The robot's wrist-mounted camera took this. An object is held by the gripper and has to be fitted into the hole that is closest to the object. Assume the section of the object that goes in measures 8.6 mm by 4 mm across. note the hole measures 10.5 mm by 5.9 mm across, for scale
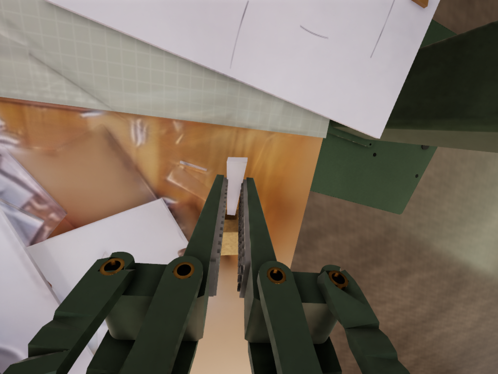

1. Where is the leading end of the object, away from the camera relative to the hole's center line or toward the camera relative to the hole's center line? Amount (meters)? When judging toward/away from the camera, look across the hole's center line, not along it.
Toward, 0.0003 m
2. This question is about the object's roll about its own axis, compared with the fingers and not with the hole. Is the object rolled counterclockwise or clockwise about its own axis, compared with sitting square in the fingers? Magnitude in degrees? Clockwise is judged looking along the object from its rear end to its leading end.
Hard to tell from this view: probably between 12.0 degrees clockwise and 18.0 degrees counterclockwise. A closer look or another angle would help.
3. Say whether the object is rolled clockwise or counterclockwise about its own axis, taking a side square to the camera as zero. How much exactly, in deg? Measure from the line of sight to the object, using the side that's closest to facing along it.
Unclear from this view: somewhere between 13.0 degrees clockwise and 17.0 degrees counterclockwise. I'd look again from closer, or from another side.
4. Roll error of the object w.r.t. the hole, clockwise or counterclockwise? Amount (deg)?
Hard to tell from this view: probably between 26.0 degrees clockwise and 4.0 degrees counterclockwise. I'd look again from closer, or from another side.
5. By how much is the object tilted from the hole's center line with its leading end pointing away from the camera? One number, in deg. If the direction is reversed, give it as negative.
+10.6
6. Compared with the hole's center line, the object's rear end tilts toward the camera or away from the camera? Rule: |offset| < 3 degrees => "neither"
Toward
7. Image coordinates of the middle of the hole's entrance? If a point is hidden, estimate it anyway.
(231, 216)
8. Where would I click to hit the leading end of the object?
(231, 213)
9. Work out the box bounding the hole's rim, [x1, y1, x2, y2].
[224, 214, 237, 219]
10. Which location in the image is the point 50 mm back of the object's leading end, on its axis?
(235, 166)
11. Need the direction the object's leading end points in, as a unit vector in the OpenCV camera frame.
[-0.12, 0.66, 0.74]
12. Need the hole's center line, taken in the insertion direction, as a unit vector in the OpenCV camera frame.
[-0.13, 0.78, 0.61]
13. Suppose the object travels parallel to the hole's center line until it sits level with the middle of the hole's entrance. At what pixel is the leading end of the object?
(230, 217)
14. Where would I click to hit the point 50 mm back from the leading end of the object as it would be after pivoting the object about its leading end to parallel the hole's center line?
(237, 157)
